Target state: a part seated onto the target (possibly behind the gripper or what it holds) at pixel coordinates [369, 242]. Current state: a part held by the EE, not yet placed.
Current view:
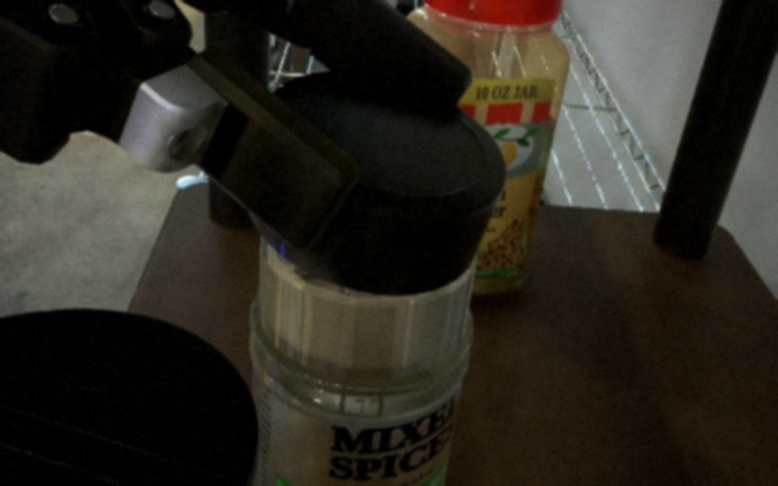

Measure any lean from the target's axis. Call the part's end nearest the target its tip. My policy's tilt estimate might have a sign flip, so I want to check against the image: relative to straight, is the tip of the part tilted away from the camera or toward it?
The tip is tilted away from the camera.

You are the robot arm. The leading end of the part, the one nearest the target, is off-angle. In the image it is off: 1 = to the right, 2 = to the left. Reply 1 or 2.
2

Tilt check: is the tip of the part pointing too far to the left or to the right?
left

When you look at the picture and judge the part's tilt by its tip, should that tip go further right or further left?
The tip should go further right.

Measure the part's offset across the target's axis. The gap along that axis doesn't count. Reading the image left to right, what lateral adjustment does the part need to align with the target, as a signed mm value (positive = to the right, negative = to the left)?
+1.9 mm
